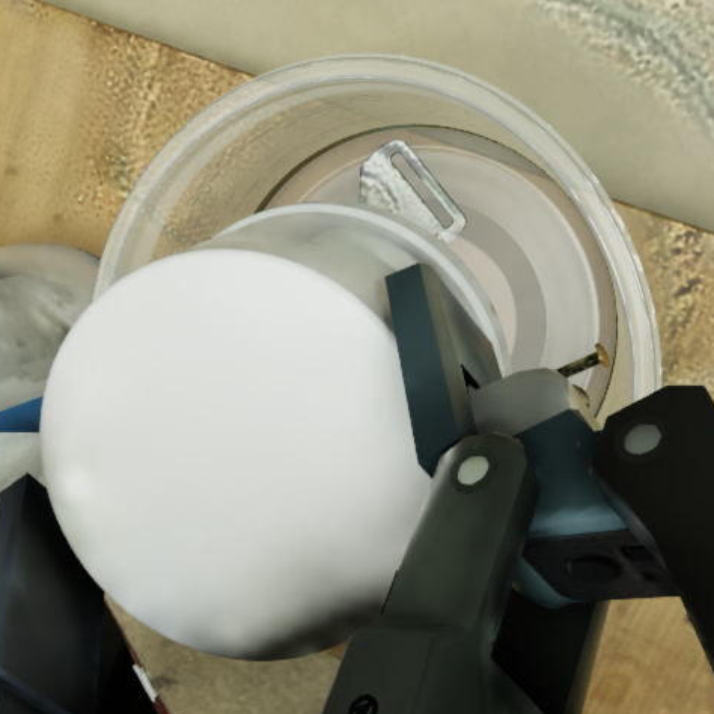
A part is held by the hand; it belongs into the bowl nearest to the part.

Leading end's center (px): (330, 382)
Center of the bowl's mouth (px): (352, 365)
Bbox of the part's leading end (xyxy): [164, 200, 512, 552]
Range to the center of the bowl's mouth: 22.6 cm
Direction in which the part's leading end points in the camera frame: [0.28, -0.23, 0.93]
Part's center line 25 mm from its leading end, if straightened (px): (291, 407)
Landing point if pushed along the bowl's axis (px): (334, 380)
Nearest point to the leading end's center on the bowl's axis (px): (349, 367)
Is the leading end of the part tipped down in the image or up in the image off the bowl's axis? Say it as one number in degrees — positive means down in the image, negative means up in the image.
-2
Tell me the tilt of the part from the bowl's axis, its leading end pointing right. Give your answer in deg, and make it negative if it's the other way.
-1
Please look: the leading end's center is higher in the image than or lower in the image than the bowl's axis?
Lower
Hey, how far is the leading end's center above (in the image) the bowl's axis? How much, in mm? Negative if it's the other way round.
-3.2
